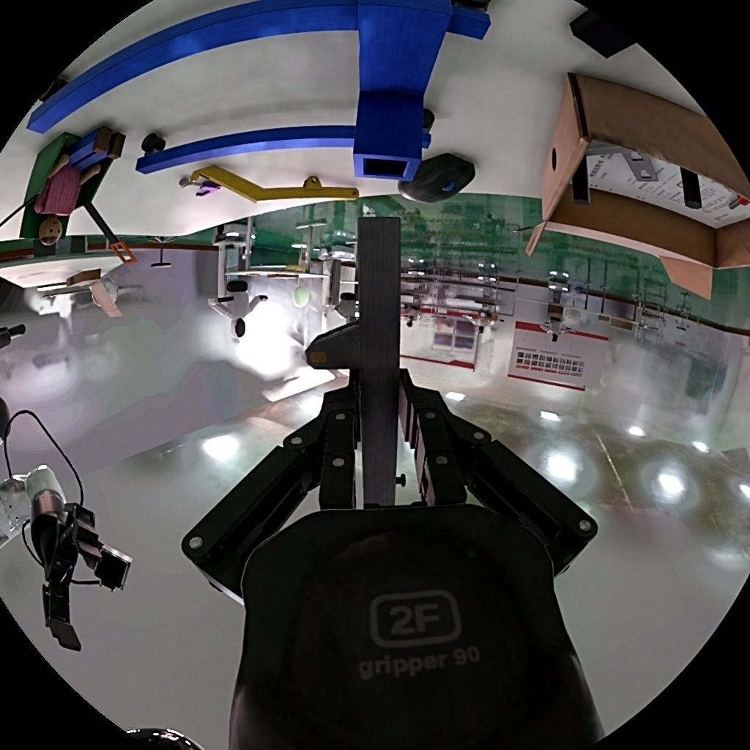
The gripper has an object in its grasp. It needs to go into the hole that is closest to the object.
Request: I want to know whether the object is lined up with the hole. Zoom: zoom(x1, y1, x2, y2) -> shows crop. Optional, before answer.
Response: zoom(250, 60, 550, 360)
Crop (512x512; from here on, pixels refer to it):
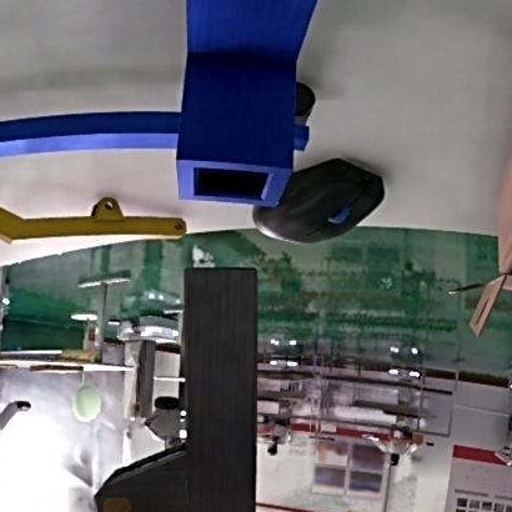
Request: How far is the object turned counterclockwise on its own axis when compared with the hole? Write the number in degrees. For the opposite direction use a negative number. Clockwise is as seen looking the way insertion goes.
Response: 0
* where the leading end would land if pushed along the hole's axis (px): x=225, y=181
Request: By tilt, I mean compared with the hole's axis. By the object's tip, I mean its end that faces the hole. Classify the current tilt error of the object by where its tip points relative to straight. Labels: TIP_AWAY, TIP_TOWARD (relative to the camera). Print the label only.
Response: TIP_TOWARD
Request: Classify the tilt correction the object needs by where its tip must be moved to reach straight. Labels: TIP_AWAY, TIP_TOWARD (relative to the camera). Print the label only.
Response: TIP_AWAY
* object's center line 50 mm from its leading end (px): x=219, y=440
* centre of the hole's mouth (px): x=231, y=184
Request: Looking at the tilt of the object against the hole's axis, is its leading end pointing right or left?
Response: left
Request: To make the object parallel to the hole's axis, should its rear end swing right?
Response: no
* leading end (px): x=219, y=272
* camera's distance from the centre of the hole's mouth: 16.6 cm
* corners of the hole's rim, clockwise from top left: x=195, y=167, x=271, y=174, x=262, y=200, x=195, y=194
